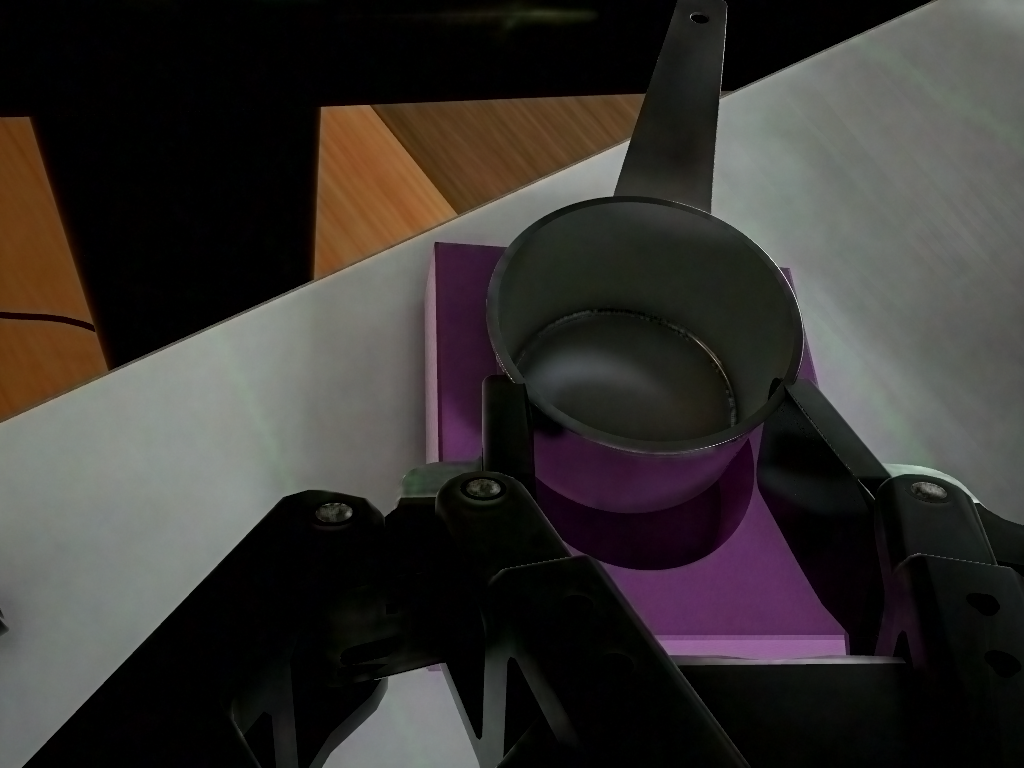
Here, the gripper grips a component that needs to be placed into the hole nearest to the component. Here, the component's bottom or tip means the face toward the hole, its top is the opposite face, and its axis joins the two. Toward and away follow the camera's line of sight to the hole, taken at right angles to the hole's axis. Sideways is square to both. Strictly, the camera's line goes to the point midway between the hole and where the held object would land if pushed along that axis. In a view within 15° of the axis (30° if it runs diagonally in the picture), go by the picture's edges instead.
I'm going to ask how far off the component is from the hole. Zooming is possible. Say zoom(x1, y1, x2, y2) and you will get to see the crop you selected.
zoom(490, 160, 980, 650)
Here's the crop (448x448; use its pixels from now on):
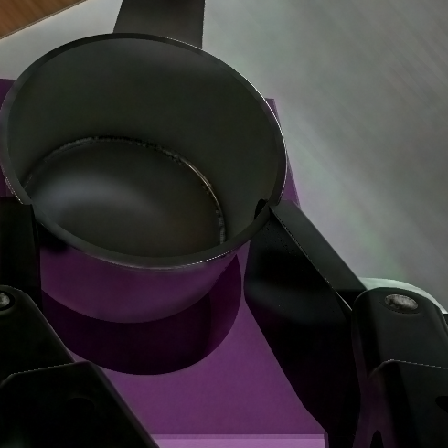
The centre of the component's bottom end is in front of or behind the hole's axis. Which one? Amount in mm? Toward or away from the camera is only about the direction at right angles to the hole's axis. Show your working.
Bottom at (118, 225), hole at (130, 262)
Gap along the axis ≈ 8.1 mm
Pushed straight in, it lands at (108, 242)
Its miss has a component of 5.6 px away from the viewer
Scale that way ≈ 3.77 px/mm
Offset = 5.6 / 3.77 = 1.5 mm
=> behind, 1.5 mm
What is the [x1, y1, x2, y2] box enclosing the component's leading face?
[9, 137, 227, 325]
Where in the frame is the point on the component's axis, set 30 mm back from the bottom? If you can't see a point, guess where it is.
(141, 141)
